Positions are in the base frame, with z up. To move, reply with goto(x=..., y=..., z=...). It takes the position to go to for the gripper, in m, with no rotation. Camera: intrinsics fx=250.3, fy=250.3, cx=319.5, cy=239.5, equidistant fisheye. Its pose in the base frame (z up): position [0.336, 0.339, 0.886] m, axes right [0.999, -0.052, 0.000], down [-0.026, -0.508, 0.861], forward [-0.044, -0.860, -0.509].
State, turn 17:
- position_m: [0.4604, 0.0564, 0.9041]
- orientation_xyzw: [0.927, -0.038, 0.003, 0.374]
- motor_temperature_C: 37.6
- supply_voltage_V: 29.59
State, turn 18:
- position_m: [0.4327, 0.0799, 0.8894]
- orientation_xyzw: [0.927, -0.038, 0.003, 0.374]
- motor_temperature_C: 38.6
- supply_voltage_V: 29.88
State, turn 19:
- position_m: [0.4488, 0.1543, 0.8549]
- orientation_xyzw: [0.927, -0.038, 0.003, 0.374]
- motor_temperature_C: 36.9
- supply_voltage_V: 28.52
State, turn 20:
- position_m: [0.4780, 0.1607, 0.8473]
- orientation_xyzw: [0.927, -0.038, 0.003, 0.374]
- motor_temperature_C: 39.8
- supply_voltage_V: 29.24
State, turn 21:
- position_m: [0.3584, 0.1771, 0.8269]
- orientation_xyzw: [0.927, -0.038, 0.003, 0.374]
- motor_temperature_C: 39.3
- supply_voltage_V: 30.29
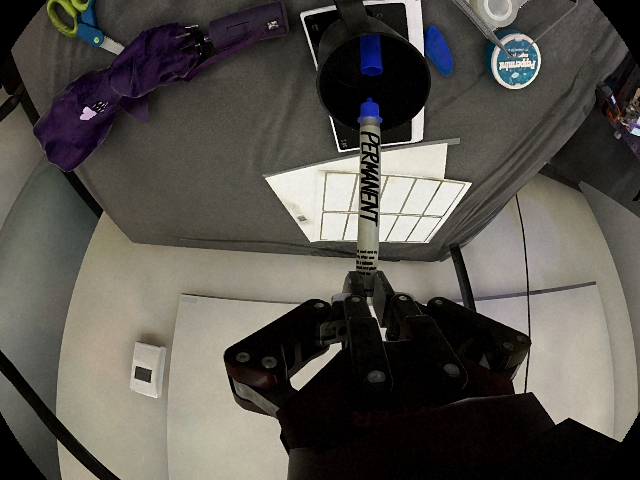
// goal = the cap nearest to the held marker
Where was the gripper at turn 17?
[0.4604, 0.0564, 0.9041]
